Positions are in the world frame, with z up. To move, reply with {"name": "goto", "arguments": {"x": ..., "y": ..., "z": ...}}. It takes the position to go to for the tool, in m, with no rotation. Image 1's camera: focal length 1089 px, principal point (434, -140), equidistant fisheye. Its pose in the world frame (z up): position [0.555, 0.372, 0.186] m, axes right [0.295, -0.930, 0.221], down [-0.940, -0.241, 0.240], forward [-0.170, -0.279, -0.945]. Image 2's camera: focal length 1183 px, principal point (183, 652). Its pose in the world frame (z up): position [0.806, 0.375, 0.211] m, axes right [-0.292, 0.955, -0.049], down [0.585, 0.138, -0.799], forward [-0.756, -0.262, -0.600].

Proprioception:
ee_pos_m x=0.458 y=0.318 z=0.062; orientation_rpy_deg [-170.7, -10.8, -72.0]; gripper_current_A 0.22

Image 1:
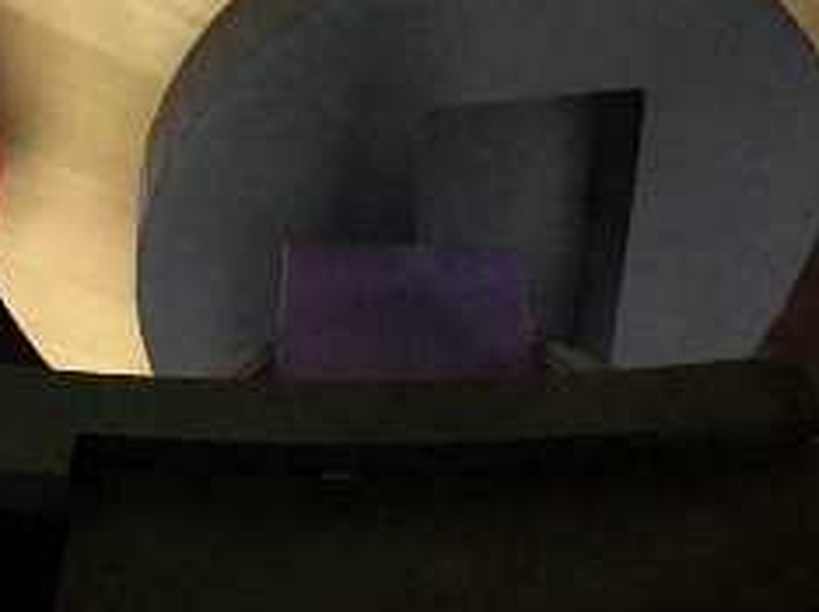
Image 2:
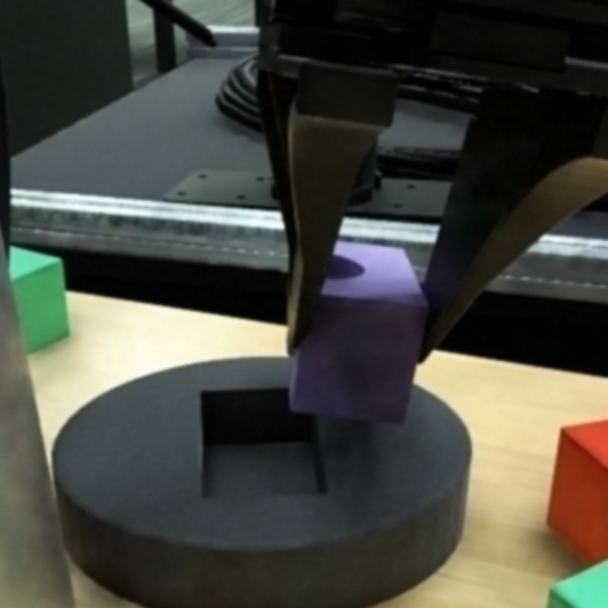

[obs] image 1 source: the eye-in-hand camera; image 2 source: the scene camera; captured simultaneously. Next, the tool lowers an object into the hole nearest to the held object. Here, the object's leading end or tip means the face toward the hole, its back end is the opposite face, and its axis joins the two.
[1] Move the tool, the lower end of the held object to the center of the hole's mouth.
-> {"name": "goto", "arguments": {"x": 0.477, "y": 0.294, "z": 0.047}}

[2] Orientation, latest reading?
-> [-170.7, -10.8, -72.0]
